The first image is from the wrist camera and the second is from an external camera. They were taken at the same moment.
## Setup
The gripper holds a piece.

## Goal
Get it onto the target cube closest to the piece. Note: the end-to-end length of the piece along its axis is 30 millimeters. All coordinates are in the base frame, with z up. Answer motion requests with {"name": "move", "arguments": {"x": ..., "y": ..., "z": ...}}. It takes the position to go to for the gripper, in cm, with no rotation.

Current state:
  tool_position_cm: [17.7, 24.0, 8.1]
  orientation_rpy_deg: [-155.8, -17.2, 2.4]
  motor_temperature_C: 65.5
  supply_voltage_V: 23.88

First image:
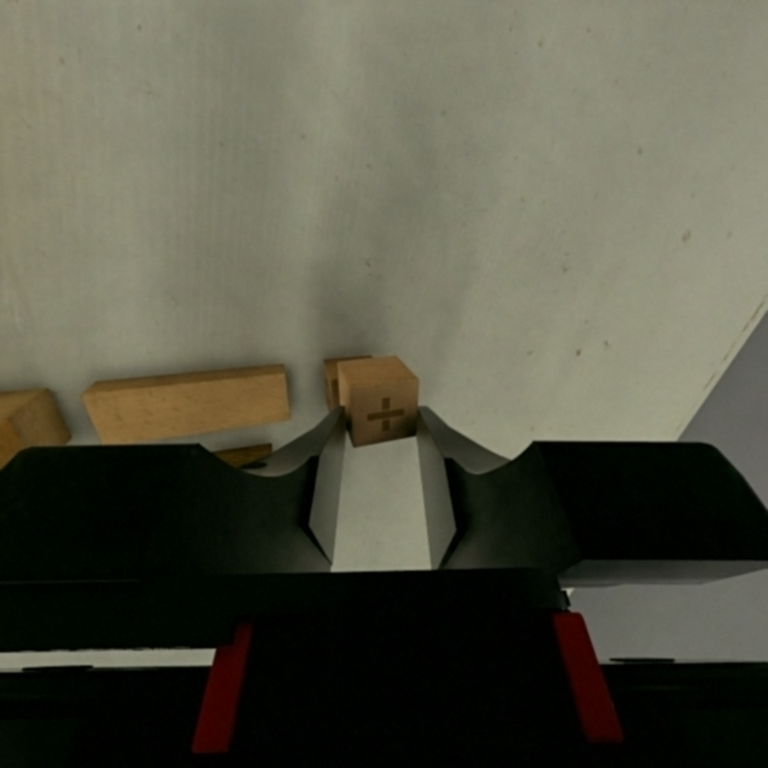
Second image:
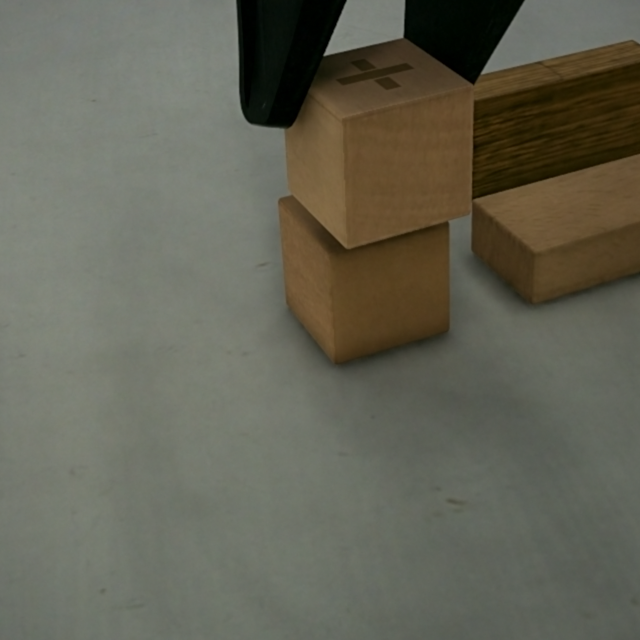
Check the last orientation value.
[-155.8, -17.2, 2.4]
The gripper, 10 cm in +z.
{"name": "move", "arguments": {"x": 17.7, "y": 24.0, "z": 18.1}}
